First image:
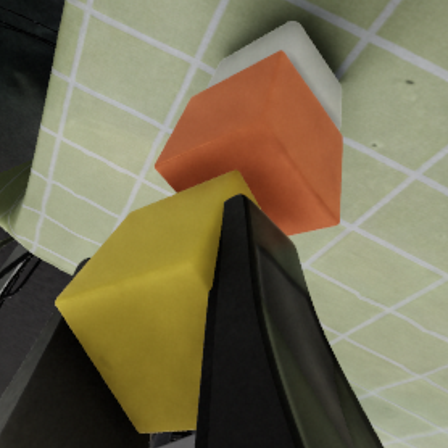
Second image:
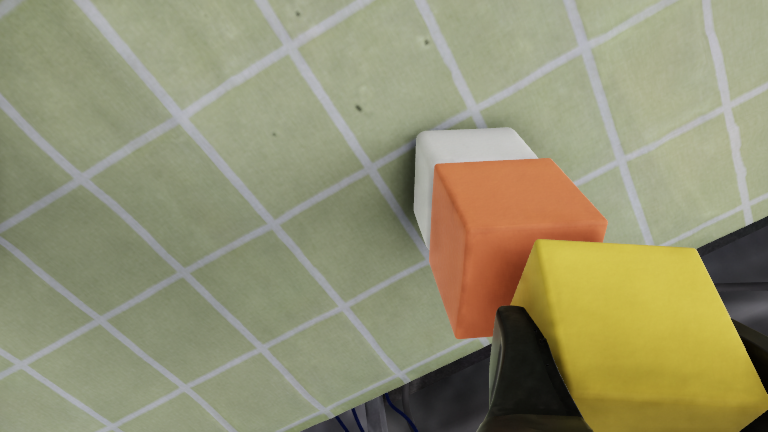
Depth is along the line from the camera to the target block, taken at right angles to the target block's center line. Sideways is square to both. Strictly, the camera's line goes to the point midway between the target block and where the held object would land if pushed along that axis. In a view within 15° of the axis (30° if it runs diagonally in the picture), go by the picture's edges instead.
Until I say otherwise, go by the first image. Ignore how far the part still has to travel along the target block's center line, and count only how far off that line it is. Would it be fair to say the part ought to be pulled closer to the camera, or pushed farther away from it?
pulled
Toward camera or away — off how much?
11.2 mm away from the camera.
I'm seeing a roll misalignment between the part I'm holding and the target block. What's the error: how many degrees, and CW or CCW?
2.0° CW
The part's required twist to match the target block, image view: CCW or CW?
CCW
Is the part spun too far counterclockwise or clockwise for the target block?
Clockwise
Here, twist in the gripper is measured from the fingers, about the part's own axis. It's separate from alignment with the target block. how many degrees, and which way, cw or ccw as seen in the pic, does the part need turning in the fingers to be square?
3.1° ccw
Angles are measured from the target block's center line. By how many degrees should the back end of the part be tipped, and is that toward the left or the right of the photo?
4.2°, toward the right.
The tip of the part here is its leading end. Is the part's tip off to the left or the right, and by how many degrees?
The right, 4.2°
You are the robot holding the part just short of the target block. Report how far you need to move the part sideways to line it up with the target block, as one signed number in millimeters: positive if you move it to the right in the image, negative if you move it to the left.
+3.4 mm
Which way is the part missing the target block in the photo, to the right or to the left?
It's missing it to the left.
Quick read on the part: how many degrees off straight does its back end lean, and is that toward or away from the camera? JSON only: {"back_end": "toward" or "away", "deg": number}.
{"back_end": "toward", "deg": 16.4}
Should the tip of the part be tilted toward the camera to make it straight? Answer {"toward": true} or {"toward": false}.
{"toward": true}
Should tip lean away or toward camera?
toward
